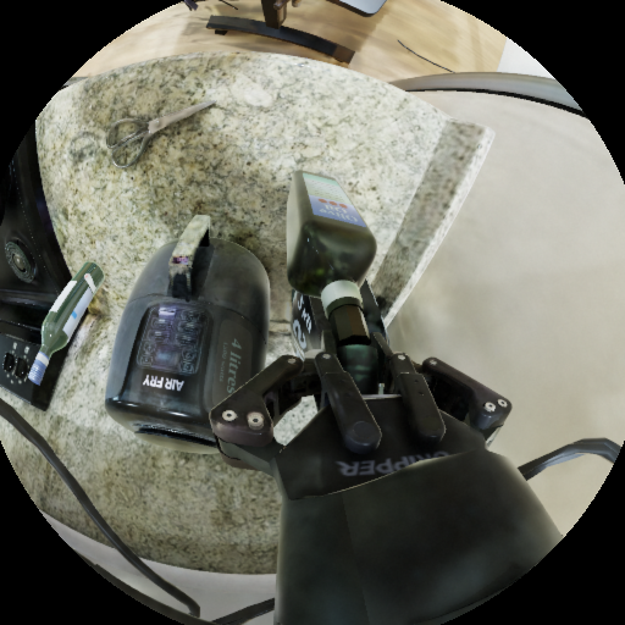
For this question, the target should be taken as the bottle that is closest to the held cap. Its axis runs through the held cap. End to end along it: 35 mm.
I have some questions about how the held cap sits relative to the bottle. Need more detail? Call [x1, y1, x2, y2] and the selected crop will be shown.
[310, 280, 440, 410]
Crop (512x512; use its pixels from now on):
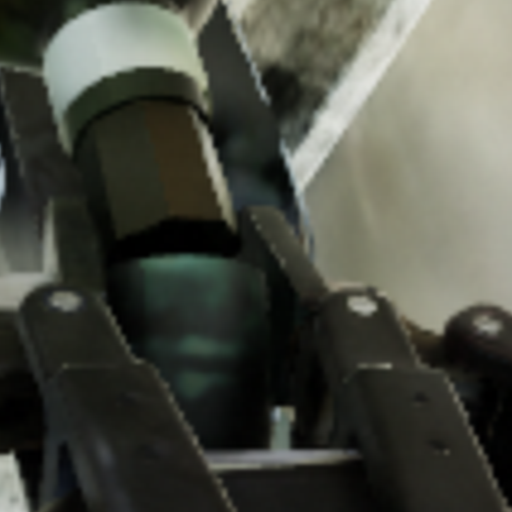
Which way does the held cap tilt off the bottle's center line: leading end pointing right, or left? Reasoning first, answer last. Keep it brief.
Leading end at x=175, y=283
20 mm back along its center line: x=177, y=399
If it were straight, that would be at x=200, y=387
The difference has a component of 25.3 px left
At about 6.24 px/mm, that's 25.3 / 6.24 = 4.1 mm
Its tail end leans asin(4.1 / 20) = 12° that way, so its leading end points right
Final answer: right
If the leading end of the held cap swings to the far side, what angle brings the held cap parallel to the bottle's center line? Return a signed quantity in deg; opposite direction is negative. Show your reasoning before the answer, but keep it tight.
If it were straight, the held cap would be seen about 60° from end-on
It's seen about 74° from end-on
Its tail end leans 74 - 60 = 14° to the far side, so its leading end points to the near side
Final answer: +14
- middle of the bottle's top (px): x=171, y=259
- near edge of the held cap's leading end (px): x=163, y=256
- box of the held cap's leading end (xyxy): [85, 255, 266, 306]
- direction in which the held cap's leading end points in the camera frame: [0.04, -0.90, 0.44]
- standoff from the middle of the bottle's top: 4.8 mm
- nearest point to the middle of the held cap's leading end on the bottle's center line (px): x=177, y=282
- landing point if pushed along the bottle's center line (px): x=170, y=259
